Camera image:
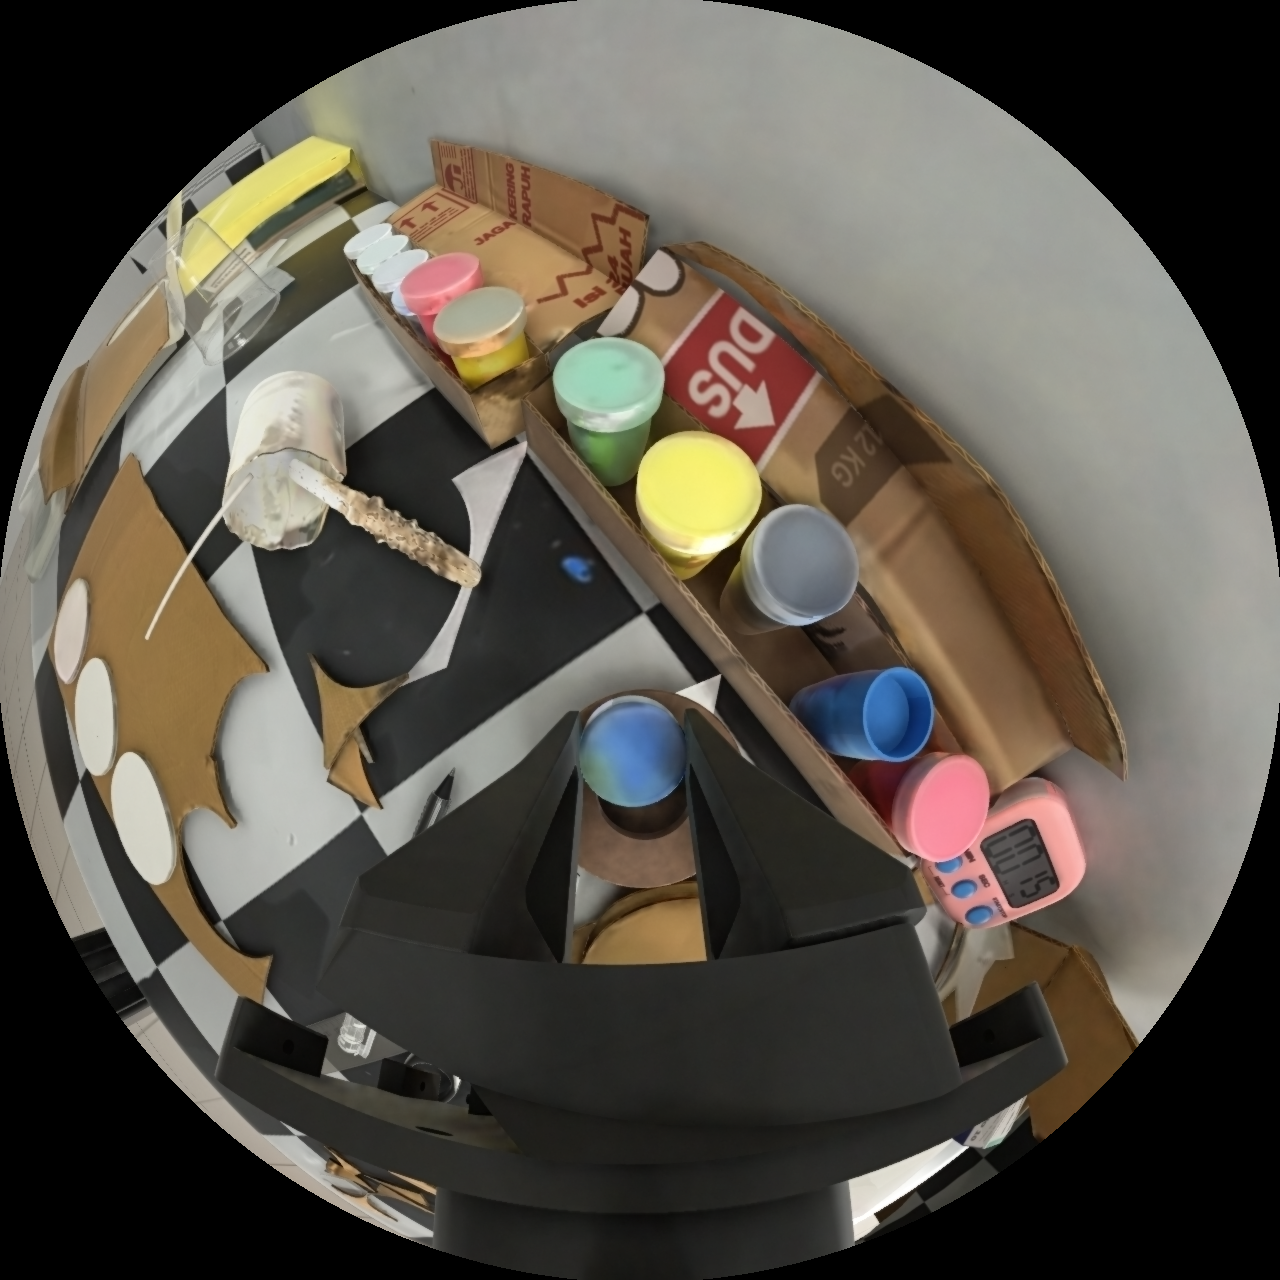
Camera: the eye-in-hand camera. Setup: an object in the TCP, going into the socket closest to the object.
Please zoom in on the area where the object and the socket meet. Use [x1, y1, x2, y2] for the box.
[470, 600, 780, 910]
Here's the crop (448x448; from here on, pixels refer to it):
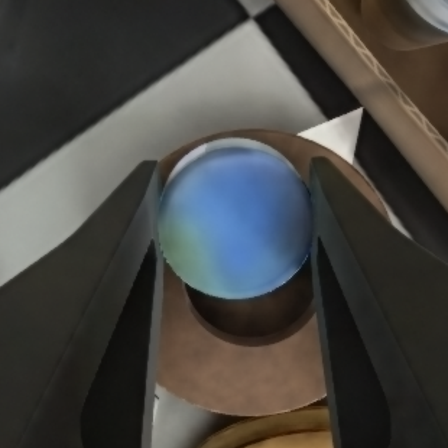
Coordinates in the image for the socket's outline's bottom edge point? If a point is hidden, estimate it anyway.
[254, 346]
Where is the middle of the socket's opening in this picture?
[254, 279]
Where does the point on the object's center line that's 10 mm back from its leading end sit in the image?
[236, 223]
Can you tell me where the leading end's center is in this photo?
[234, 209]
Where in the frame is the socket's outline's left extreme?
[182, 279]
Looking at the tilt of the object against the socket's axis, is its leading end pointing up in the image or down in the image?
Up
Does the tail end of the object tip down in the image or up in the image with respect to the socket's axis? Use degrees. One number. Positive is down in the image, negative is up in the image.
9
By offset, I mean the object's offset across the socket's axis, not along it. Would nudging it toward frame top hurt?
Yes
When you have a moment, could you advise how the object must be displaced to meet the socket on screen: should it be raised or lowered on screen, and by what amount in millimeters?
Lowered, 14.7 mm
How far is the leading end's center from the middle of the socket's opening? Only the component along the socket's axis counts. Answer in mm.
Hard to tell when looking along the axis: probably 2 to 16 mm. A look from the side would settle it.
